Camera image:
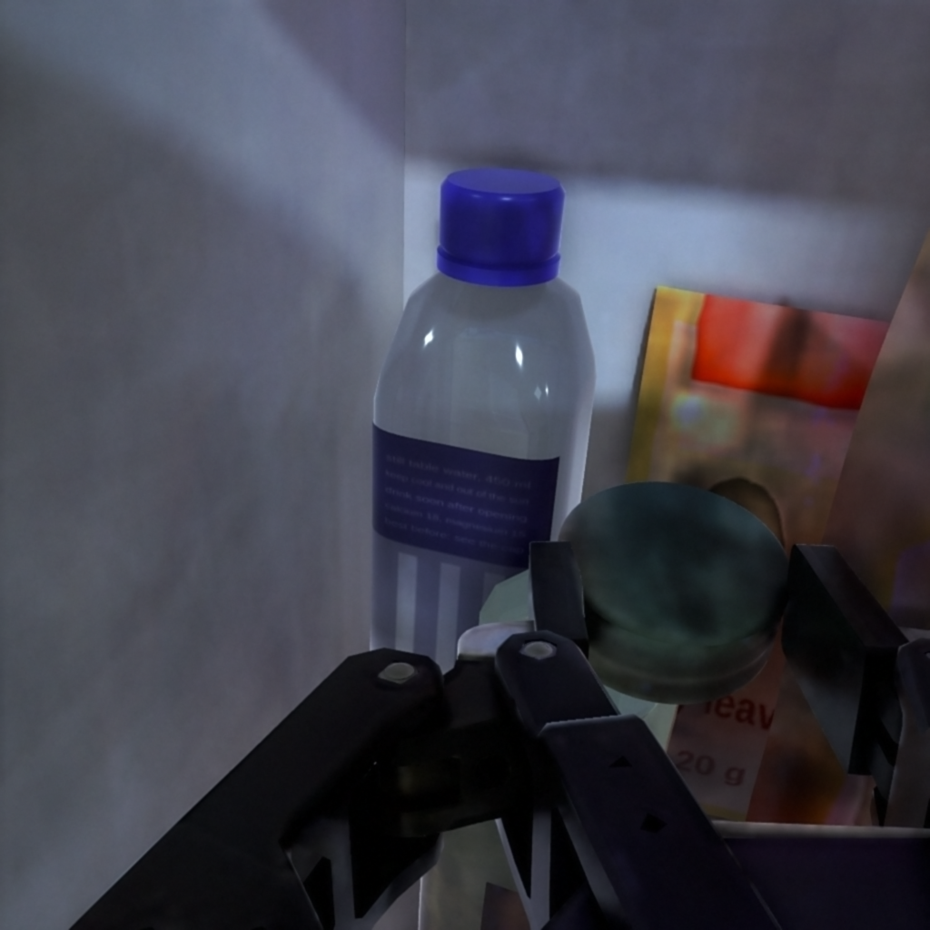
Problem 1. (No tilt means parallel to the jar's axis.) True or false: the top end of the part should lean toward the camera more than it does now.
False
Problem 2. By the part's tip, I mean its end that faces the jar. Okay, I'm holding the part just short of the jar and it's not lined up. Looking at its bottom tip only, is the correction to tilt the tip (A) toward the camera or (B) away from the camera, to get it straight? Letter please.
A
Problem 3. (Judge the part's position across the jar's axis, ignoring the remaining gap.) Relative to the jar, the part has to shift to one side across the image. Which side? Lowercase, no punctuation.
left
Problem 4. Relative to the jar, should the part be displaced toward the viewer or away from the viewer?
Away from the viewer
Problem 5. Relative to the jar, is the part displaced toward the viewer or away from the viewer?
Toward the viewer
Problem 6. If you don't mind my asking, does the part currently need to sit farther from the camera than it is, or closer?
farther
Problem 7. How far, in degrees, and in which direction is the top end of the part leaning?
1.5° to the right
